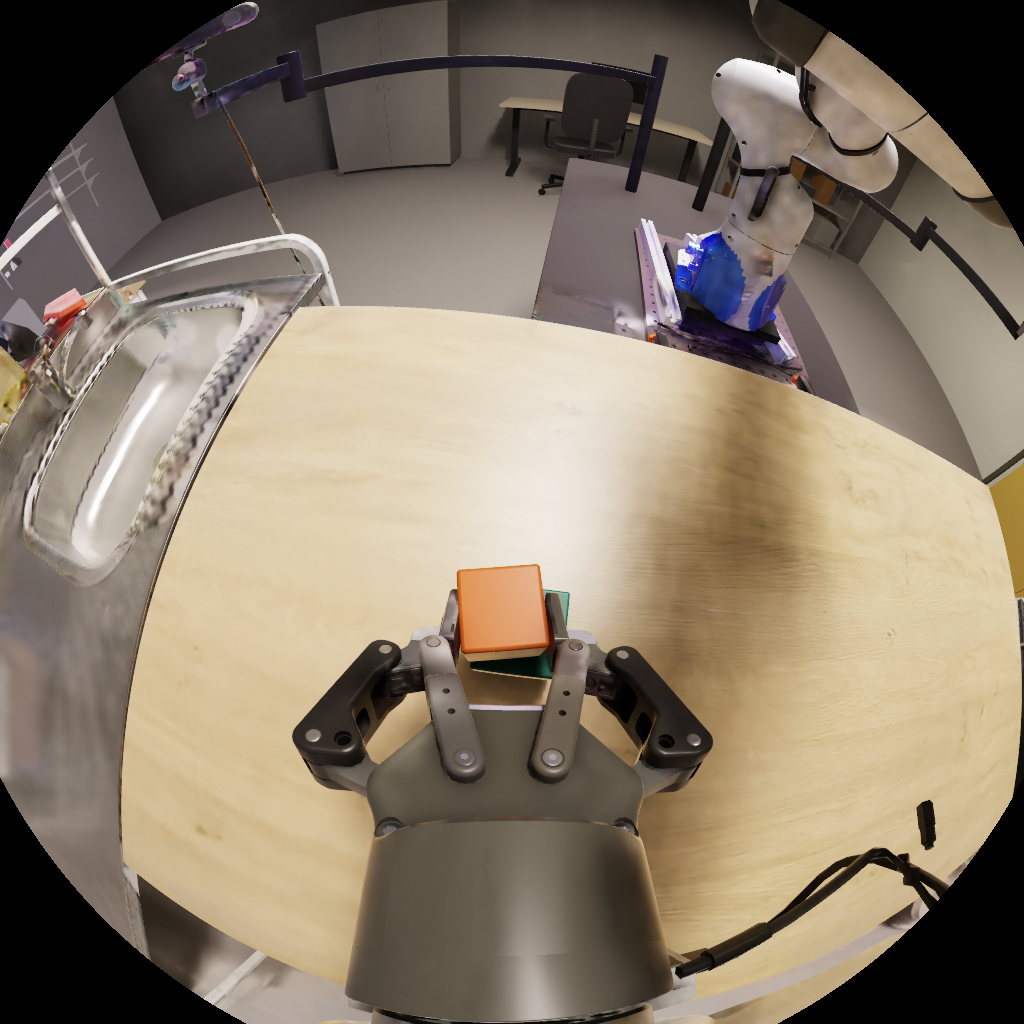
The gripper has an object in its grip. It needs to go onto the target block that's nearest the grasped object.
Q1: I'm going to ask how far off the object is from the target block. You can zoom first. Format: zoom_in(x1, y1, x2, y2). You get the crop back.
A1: zoom_in(340, 490, 600, 750)
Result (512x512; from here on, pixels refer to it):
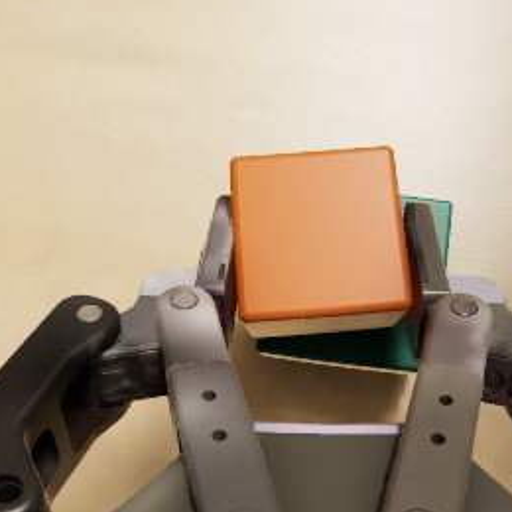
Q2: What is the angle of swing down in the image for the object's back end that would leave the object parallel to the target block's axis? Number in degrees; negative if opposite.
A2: 3
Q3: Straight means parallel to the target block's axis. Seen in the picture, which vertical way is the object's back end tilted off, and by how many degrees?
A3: Up, 3°
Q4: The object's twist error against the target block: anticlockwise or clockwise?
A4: The twist error is anticlockwise.
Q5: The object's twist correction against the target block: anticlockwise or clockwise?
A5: The twist correction is clockwise.
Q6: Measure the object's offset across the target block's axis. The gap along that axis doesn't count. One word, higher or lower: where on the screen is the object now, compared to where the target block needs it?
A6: higher
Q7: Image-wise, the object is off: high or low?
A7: High
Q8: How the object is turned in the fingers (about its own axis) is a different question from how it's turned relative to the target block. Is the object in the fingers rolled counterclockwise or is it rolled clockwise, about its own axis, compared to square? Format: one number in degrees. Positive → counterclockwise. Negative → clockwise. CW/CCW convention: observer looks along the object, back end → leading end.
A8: 6
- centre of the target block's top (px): (357, 275)
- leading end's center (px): (316, 263)
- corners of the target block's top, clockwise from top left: (281, 177), (454, 200), (436, 375), (254, 352)
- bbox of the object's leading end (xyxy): [241, 191, 395, 338]
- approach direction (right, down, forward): [-0.05, 0.41, 0.91]
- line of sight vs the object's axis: 11 degrees
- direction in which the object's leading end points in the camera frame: [-0.04, 0.46, 0.89]
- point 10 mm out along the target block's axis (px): (360, 271)
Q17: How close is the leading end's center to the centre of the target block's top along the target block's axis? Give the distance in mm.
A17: Can't tell exactly from nearly end-on: probably 0 to 7 mm. A side view would help.
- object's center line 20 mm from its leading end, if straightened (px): (318, 252)
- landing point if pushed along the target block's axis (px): (316, 265)
